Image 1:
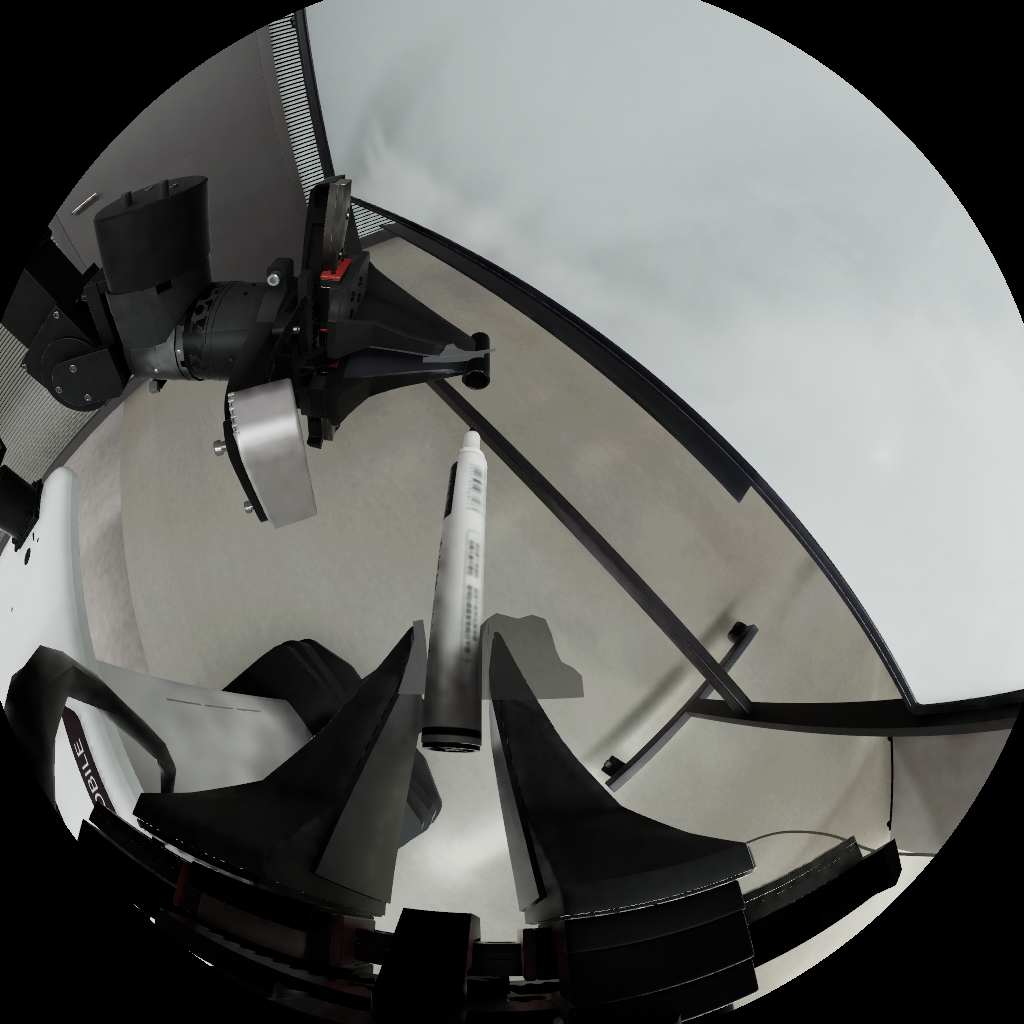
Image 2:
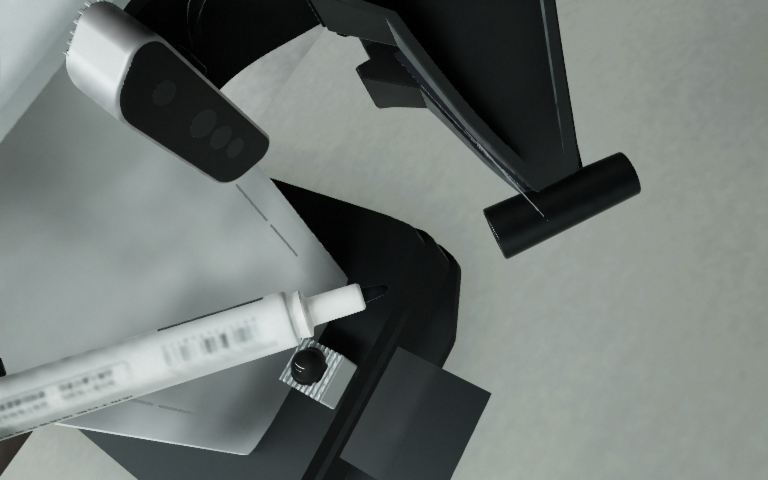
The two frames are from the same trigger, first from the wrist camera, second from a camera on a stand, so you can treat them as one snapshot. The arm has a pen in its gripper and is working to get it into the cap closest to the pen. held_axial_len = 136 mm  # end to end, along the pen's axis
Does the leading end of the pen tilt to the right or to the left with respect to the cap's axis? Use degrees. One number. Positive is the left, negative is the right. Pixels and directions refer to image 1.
-1.2

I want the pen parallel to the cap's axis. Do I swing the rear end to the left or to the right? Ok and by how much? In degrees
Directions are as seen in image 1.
1.2° right

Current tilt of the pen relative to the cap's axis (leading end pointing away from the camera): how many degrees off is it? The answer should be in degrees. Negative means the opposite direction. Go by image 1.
14.3

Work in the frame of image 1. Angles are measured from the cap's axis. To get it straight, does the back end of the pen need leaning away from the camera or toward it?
Away from the camera

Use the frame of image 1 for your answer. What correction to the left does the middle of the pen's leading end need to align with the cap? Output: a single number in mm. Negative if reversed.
0.1

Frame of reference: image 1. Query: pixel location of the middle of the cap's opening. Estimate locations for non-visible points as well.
(476, 380)

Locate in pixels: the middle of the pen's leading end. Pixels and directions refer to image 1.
(473, 427)

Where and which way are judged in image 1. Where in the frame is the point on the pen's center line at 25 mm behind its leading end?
(469, 461)

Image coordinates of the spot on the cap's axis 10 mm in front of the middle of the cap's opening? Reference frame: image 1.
(475, 393)

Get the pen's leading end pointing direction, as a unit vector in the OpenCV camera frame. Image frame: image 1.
[-0.02, -0.74, 0.67]

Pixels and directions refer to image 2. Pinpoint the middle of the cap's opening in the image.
(494, 234)

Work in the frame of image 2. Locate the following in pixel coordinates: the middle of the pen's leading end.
(388, 287)

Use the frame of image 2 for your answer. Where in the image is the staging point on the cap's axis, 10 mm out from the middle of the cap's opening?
(458, 251)

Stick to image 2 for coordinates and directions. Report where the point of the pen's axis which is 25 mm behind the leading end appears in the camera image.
(297, 315)

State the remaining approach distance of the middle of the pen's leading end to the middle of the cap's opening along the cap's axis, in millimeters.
31.1 mm

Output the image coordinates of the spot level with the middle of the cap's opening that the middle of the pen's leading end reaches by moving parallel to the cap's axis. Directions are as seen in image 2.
(495, 237)

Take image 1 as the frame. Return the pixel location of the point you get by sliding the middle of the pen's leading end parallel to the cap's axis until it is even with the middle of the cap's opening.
(476, 382)

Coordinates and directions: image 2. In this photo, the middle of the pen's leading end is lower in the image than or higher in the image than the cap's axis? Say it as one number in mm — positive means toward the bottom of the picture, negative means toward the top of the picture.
0.9
